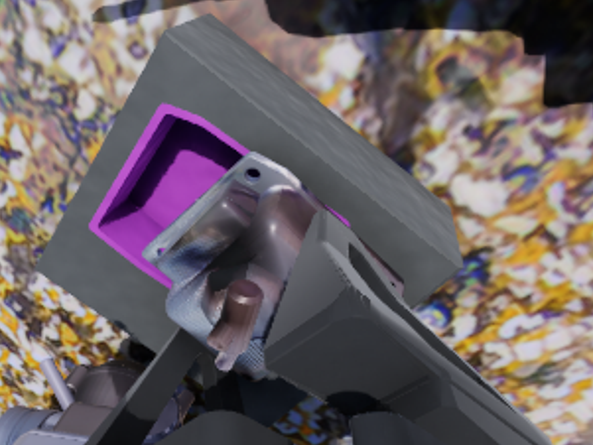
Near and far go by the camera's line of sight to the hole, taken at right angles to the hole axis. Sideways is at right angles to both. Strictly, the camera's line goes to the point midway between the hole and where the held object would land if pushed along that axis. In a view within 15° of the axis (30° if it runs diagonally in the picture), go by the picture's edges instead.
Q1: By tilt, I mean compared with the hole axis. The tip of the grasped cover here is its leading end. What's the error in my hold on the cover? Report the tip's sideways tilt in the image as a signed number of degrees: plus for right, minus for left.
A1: -5°

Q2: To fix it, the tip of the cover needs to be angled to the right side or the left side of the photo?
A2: It needs to be angled to the right side.

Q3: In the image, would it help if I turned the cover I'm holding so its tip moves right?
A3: Yes

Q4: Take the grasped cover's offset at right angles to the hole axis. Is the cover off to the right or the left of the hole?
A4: It's off to the right.

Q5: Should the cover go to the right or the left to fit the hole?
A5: It should go to the left.

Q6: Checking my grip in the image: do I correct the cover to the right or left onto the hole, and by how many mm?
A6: Left, 24 mm

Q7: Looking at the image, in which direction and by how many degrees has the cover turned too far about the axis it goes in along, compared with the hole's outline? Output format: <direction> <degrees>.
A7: clockwise 10

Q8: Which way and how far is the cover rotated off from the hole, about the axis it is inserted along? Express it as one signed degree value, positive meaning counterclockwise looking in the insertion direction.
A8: -10°

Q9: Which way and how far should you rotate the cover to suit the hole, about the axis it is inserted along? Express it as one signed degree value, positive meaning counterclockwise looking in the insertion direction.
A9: +10°

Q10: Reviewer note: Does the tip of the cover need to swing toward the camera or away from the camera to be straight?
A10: The tip needs to swing 2° away from the camera.

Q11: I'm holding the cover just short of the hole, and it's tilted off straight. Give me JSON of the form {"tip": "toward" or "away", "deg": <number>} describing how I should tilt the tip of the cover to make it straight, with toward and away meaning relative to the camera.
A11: {"tip": "away", "deg": 2}
